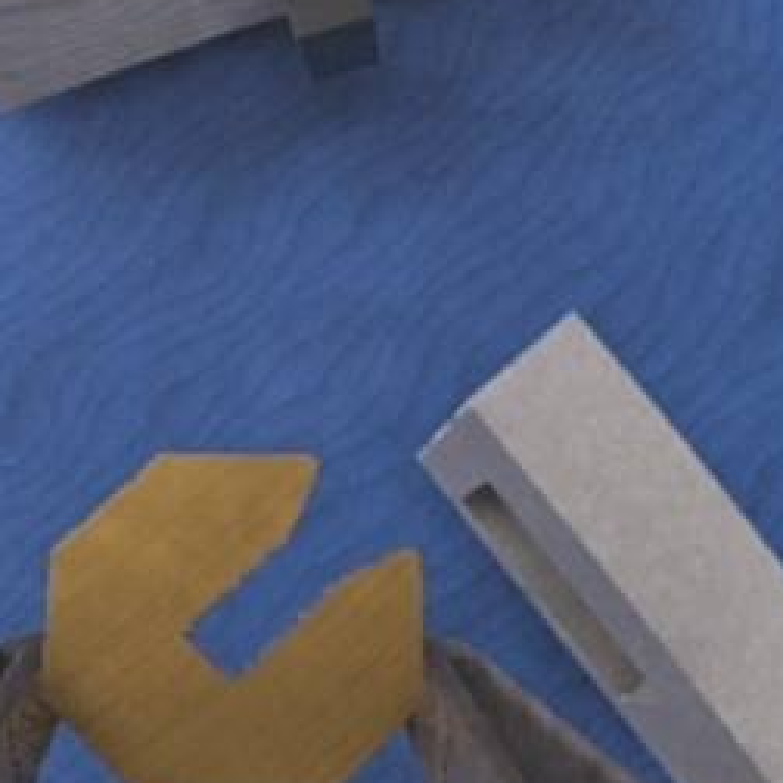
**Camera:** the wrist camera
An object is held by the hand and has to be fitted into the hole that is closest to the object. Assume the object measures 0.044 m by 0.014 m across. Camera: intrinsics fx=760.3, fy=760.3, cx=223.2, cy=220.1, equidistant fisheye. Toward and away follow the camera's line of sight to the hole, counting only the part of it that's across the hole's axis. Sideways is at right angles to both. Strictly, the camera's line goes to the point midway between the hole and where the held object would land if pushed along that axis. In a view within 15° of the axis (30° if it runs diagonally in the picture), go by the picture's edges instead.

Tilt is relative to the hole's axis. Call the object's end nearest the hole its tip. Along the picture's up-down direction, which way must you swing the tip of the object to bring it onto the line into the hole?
Downward

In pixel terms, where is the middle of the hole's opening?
(561, 600)

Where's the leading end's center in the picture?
(357, 511)

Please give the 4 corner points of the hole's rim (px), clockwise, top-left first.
(459, 498), (487, 480), (667, 706), (621, 700)

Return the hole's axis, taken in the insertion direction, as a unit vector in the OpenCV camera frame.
[0.83, -0.50, 0.26]

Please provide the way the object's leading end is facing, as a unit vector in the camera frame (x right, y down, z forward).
[0.72, -0.62, 0.32]

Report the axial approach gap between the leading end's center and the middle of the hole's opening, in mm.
18.7

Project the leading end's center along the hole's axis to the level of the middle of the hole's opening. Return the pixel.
(466, 427)
